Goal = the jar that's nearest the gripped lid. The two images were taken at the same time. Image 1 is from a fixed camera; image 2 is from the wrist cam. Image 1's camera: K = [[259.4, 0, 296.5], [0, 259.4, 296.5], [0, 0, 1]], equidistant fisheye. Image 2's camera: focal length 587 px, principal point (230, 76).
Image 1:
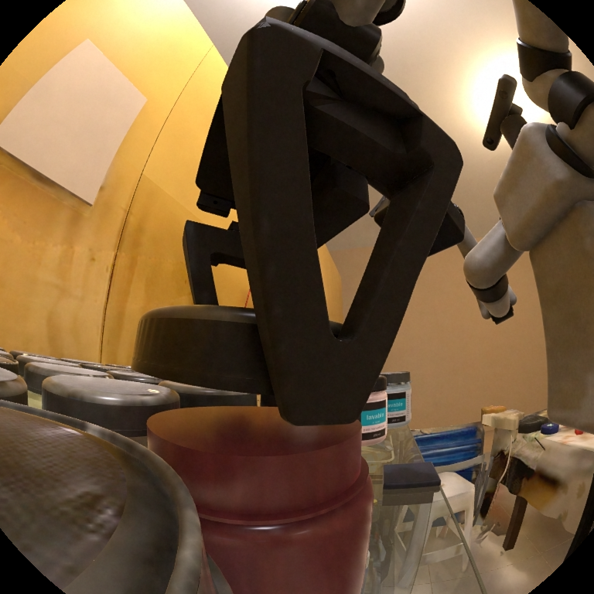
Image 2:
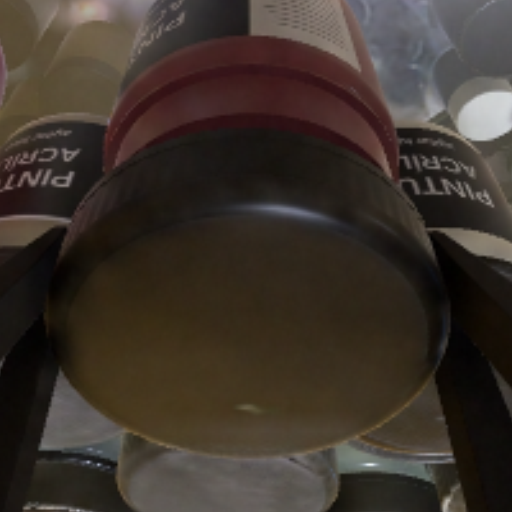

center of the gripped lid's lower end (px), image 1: (251, 383)
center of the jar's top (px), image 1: (254, 421)
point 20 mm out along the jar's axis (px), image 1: (254, 354)
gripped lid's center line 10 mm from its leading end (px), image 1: (254, 349)
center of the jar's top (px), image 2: (250, 233)
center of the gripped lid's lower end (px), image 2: (245, 280)
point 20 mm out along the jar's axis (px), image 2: (251, 319)
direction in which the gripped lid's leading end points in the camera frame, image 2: [0.02, -0.47, 0.88]
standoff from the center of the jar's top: 11.6 mm
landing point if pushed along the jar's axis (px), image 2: (245, 234)
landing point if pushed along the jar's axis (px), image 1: (252, 421)
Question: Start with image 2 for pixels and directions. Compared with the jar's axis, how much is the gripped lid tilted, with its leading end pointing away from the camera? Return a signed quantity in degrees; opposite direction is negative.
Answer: 4
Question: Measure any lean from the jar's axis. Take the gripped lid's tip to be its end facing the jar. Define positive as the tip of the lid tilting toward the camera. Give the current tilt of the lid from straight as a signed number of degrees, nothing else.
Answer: -4
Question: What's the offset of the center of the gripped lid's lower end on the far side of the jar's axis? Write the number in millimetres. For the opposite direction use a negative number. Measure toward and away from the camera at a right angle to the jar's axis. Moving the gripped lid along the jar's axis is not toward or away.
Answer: 0.3
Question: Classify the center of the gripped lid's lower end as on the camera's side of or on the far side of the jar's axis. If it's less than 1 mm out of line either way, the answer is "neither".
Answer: neither
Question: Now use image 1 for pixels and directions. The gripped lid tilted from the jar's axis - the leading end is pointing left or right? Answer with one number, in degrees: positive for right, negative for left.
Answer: -4
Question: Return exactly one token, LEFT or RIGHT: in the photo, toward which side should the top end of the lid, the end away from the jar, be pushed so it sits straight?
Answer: LEFT
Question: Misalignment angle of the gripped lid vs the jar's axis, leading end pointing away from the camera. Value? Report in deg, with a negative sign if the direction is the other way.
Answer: -1
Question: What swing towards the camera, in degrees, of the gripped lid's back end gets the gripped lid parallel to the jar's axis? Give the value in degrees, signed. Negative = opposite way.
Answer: 1
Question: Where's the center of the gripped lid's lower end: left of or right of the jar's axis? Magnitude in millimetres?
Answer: 0.6 mm left
